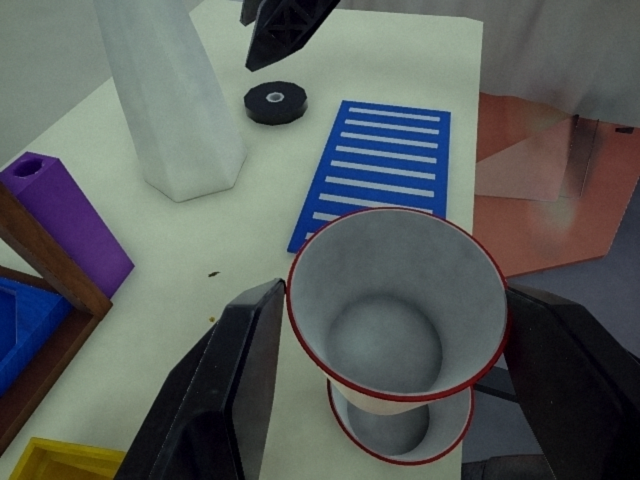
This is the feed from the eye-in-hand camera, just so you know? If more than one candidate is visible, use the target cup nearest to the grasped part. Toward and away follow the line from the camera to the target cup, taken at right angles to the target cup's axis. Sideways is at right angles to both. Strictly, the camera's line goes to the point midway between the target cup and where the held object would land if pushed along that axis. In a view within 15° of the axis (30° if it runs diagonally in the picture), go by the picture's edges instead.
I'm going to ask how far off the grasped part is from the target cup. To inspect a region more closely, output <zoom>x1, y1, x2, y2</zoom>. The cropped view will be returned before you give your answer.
<zoom>190, 190, 480, 480</zoom>
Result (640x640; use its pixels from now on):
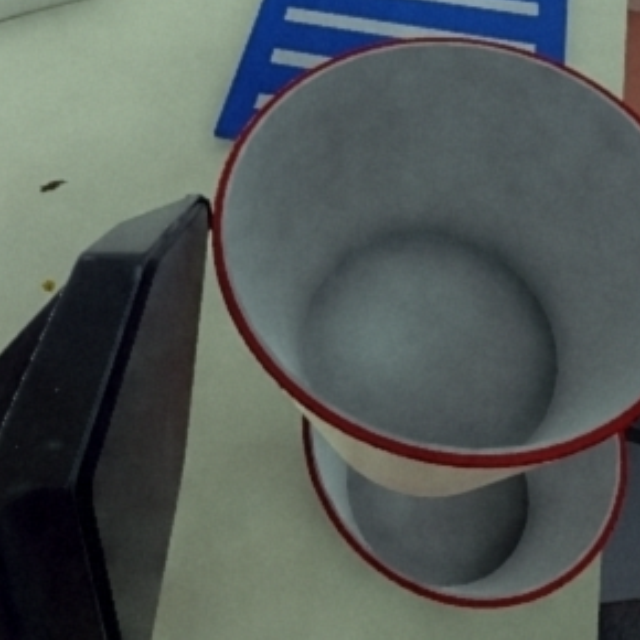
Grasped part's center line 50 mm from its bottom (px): (453,212)
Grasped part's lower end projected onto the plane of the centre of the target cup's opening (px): (413,408)
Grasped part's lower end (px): (421,378)
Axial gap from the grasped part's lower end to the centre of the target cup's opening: 13.9 mm
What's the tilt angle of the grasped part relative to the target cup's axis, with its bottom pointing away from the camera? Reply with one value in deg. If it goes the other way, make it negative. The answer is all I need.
1.2
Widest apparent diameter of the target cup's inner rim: 323 px
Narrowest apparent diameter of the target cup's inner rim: 285 px
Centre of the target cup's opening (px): (461,424)
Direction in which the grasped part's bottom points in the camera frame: [0.06, 0.62, 0.78]
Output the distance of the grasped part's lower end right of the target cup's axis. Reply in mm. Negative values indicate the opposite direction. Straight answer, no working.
-8.3
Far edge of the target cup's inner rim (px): (502,298)
